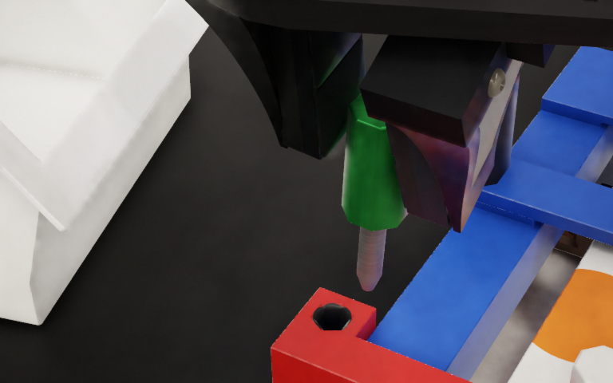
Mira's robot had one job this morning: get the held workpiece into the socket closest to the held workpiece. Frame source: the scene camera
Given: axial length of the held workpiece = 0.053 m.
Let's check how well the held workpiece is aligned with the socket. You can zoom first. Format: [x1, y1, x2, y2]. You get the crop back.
[260, 190, 440, 370]
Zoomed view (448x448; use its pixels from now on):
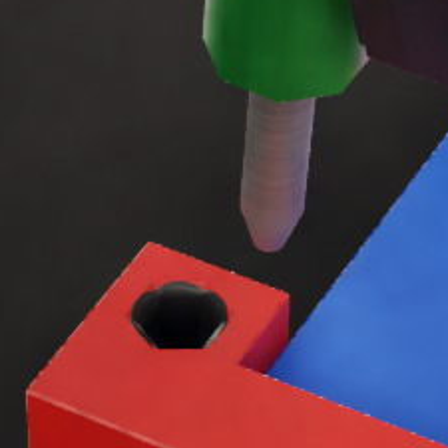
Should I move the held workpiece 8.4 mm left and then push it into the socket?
Not yet. Tilt the held workpiece's tail end 3 deg left, pivoting on its bottom. Then make that move, and push it straight in.
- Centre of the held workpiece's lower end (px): [268, 243]
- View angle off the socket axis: 46 deg
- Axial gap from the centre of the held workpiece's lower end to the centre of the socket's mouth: 9.7 mm
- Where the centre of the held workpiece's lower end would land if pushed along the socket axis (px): [267, 316]
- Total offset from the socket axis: 8.4 mm
